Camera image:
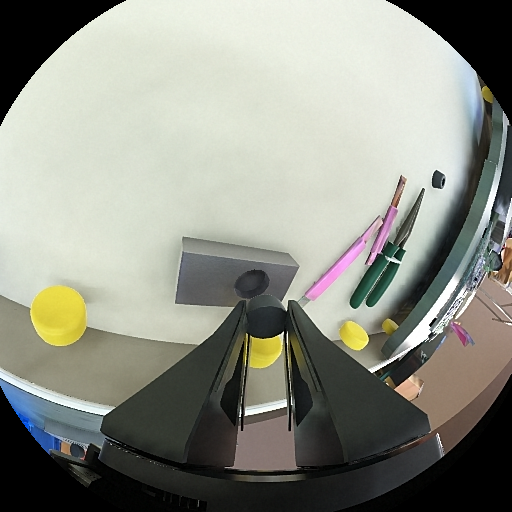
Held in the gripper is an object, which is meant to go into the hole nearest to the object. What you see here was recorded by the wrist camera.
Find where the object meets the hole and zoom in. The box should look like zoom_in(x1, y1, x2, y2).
zoom_in(200, 240, 310, 350)
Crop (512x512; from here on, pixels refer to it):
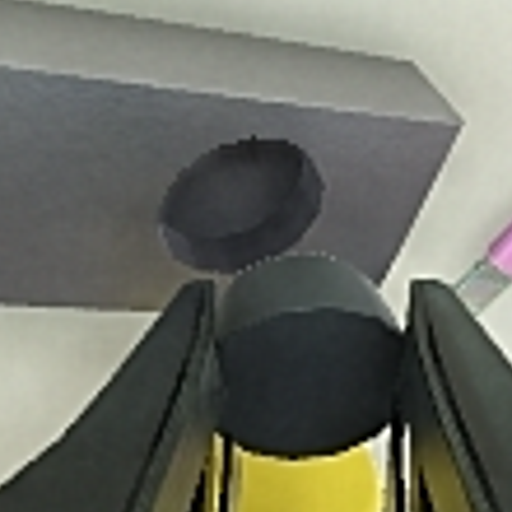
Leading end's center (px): (296, 314)
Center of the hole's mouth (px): (242, 209)
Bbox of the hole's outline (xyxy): [159, 137, 323, 272]
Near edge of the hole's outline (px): (213, 148)
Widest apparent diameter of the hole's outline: 172 px
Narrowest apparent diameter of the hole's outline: 124 px
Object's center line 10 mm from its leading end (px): (306, 378)
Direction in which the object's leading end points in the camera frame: [-0.08, -0.45, 0.89]
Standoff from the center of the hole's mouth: 19.2 mm
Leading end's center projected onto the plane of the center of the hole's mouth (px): (243, 207)
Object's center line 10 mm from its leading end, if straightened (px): (329, 380)
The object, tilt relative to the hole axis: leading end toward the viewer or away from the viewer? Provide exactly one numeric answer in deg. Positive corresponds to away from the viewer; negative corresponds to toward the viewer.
10
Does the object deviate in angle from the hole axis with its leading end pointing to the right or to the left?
Right
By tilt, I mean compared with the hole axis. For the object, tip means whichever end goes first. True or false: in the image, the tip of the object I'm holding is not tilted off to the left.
True
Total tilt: 15°
